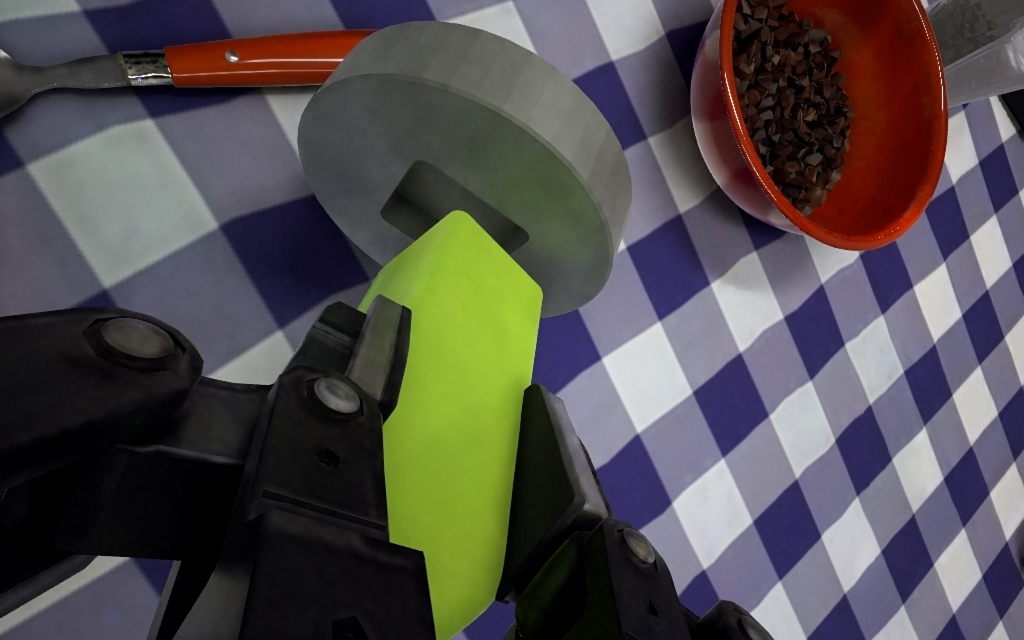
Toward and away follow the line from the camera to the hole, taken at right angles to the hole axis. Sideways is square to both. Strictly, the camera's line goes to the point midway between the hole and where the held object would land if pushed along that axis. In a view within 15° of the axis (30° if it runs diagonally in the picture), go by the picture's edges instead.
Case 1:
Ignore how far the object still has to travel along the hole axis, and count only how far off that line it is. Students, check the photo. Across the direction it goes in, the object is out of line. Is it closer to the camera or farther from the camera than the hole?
Farther
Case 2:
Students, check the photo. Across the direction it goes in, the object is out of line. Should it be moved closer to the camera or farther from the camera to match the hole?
Closer
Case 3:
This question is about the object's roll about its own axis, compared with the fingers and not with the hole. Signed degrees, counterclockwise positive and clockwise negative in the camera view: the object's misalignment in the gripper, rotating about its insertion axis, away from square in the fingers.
-13°
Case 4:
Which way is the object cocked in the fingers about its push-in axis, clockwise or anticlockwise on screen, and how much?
clockwise, 13°
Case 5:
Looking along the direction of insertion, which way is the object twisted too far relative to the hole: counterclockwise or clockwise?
clockwise
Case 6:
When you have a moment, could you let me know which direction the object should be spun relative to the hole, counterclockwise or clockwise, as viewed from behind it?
Counterclockwise
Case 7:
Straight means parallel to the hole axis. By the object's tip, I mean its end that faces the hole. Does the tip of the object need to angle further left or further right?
Further right
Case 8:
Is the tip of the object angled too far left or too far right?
Too far left
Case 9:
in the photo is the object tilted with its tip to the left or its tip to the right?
left
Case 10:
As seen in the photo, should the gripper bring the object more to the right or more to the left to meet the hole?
It should bring it more to the left.
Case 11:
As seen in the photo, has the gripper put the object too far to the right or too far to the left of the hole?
It has put it too far to the right.
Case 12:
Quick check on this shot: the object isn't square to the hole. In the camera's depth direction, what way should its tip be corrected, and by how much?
Toward the camera, 25°
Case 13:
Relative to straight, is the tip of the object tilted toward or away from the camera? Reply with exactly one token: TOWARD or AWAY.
AWAY
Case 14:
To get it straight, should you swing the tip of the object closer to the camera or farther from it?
closer
